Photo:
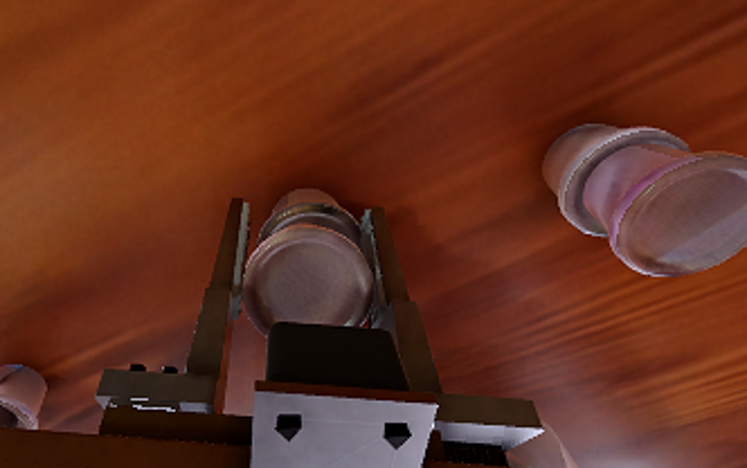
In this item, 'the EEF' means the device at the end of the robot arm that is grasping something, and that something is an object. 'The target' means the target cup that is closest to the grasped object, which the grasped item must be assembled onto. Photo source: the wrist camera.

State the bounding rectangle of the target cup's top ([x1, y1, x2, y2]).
[257, 206, 365, 295]
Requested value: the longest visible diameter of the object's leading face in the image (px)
82
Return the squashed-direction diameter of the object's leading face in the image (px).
77
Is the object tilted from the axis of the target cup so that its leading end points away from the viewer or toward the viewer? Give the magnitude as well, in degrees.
15.4° away
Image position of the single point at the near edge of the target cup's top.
(305, 206)
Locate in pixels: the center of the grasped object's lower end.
(302, 262)
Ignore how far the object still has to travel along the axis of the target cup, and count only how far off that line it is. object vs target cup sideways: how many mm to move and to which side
3 mm, right
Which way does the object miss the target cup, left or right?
left
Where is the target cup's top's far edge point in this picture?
(316, 295)
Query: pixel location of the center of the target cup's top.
(311, 253)
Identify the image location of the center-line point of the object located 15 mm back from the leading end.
(305, 279)
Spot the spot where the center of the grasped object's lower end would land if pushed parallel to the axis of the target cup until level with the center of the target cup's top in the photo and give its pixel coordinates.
(302, 253)
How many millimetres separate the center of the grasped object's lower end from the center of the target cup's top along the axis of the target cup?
5 mm
